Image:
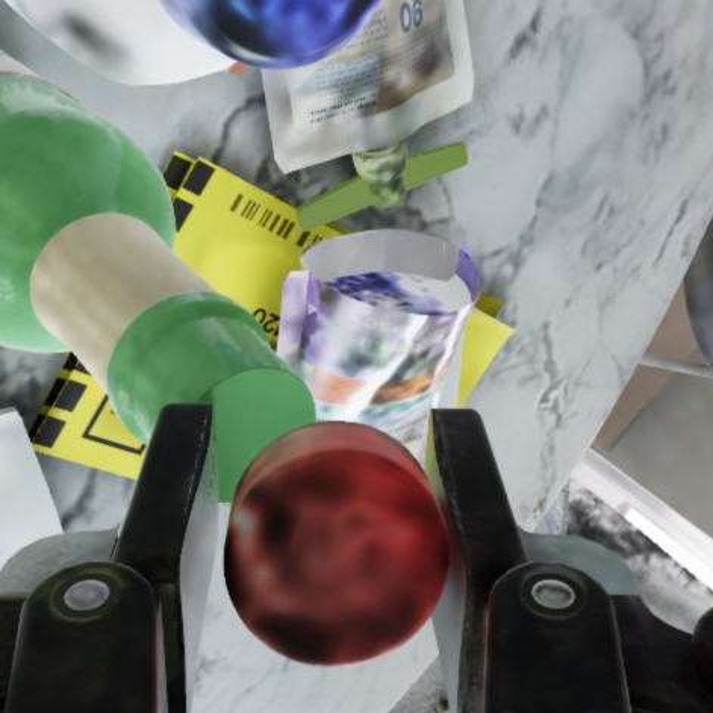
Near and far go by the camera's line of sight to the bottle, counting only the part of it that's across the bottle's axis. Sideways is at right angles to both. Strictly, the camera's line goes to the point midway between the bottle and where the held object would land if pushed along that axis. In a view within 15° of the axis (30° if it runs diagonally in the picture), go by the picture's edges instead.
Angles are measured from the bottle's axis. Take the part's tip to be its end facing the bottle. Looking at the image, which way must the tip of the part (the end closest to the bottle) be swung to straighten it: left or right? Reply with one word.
left
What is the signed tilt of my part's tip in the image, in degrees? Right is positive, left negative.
11°
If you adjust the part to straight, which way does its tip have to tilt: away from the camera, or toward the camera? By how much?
Toward the camera, 28 degrees
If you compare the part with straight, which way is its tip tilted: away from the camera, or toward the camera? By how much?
Away from the camera, 28 degrees
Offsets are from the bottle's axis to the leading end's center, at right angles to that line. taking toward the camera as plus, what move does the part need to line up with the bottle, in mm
-2.9 mm
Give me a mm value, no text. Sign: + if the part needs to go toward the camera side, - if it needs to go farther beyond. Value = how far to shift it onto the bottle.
-2.9
